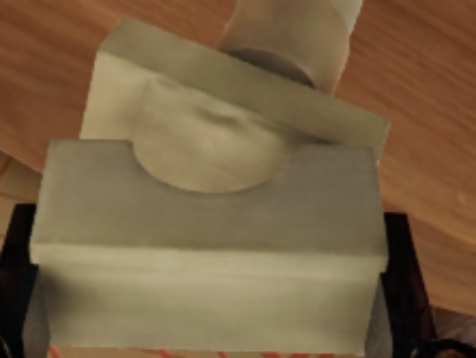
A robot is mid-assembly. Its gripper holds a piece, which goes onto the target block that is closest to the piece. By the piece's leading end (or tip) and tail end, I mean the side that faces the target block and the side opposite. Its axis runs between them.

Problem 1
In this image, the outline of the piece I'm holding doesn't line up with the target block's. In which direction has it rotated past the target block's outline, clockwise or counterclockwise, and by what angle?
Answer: Counterclockwise, 13°.
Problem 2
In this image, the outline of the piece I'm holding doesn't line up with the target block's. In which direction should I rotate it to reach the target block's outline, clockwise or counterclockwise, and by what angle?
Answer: Clockwise, 13°.
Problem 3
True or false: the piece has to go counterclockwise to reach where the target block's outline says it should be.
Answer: False.
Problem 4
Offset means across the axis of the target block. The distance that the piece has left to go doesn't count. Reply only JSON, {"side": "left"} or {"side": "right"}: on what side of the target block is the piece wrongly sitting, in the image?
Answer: {"side": "right"}
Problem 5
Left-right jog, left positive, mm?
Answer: 2 mm
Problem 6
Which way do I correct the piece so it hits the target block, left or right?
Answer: left
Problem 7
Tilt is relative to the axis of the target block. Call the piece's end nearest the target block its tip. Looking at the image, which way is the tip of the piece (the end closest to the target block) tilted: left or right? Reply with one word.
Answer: left
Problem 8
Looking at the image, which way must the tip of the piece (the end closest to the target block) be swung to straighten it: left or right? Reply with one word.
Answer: right
